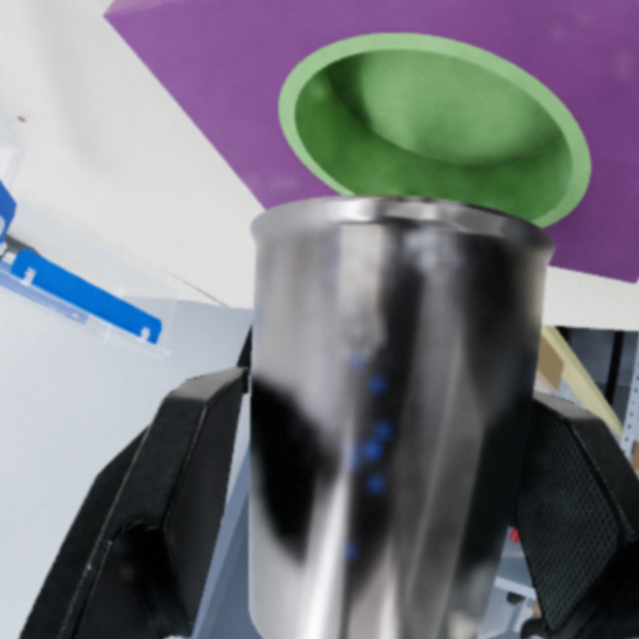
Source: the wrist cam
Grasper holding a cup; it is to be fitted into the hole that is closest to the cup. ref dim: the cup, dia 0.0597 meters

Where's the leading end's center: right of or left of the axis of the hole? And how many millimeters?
Left, 1 mm
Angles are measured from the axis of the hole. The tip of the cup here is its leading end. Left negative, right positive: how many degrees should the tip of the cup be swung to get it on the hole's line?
12.8°
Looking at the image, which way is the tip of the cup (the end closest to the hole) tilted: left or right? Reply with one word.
left
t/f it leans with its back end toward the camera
false
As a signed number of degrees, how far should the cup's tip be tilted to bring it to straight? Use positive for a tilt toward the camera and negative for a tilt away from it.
-11.7°
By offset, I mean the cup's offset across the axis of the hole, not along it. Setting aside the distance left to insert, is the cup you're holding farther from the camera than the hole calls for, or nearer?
Farther
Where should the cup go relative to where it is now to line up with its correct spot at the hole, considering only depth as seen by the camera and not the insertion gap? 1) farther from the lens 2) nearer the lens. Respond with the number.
2
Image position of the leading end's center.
x=402, y=242
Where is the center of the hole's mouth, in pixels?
x=429, y=156
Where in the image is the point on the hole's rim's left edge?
x=294, y=121
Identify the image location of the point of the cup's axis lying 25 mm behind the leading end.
x=393, y=369
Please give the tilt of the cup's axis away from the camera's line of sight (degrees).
76.9°
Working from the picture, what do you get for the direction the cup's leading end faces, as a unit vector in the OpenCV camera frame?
[0.08, -1.00, 0.05]
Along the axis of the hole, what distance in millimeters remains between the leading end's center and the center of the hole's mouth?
21 mm
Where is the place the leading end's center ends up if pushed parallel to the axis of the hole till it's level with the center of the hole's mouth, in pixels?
x=426, y=158
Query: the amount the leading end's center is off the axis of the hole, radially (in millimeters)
1 mm
